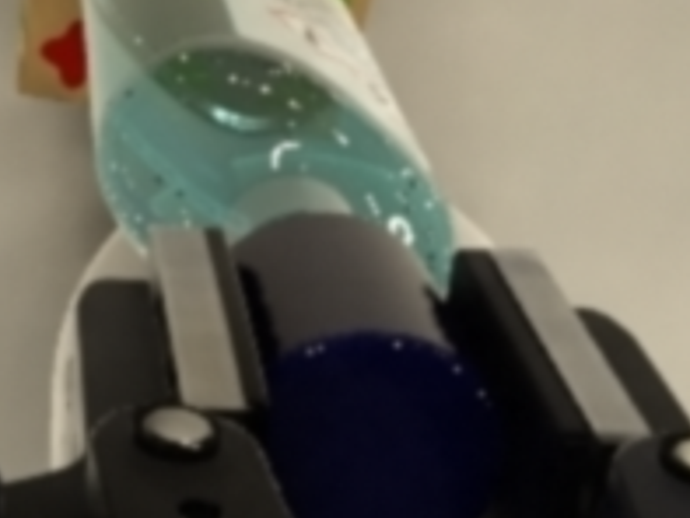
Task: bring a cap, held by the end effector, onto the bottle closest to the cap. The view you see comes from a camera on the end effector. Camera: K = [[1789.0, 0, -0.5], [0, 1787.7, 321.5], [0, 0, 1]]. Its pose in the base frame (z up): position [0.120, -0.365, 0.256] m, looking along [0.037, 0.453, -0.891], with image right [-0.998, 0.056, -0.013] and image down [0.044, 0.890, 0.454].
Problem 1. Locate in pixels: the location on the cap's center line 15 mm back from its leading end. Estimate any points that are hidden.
[338, 399]
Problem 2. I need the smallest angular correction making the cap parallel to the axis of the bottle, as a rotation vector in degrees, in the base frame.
[0, 1, 0]
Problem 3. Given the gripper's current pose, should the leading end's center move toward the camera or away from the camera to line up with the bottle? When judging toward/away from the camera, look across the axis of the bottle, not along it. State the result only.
away
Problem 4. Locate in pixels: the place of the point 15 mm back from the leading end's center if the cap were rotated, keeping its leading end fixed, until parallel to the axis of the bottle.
[336, 400]
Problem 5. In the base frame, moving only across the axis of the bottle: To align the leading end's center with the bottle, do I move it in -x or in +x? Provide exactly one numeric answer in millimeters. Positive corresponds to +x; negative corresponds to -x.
-2
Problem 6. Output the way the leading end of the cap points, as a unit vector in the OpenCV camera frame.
[0.00, -0.45, 0.89]
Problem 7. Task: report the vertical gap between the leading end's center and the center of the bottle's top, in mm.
32
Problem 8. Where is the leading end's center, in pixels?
[312, 323]
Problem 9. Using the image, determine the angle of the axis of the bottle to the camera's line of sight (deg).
26
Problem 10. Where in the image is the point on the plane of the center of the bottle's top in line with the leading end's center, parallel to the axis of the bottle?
[271, 193]
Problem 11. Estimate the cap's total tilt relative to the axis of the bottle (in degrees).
1
